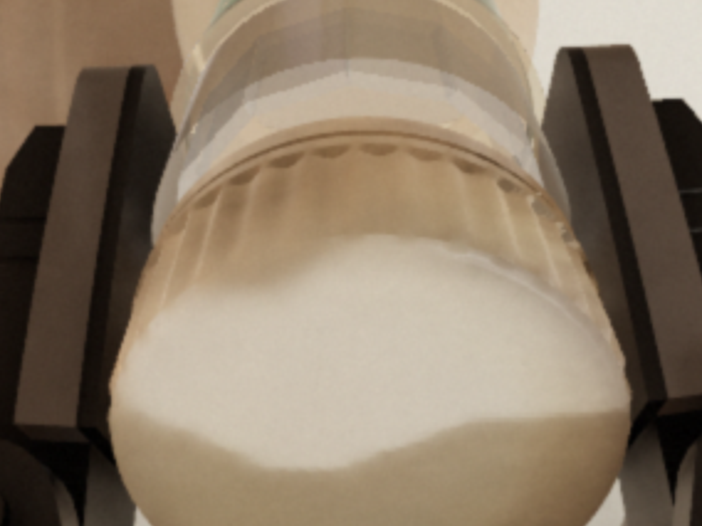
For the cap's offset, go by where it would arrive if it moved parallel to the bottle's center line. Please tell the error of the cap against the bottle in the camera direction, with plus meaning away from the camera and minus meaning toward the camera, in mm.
+5.9 mm
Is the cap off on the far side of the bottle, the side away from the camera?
Yes
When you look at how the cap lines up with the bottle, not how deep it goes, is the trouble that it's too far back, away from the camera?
Yes
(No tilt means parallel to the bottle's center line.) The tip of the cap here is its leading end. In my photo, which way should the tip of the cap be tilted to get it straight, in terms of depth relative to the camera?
Toward the camera
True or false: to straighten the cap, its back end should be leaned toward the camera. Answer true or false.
false
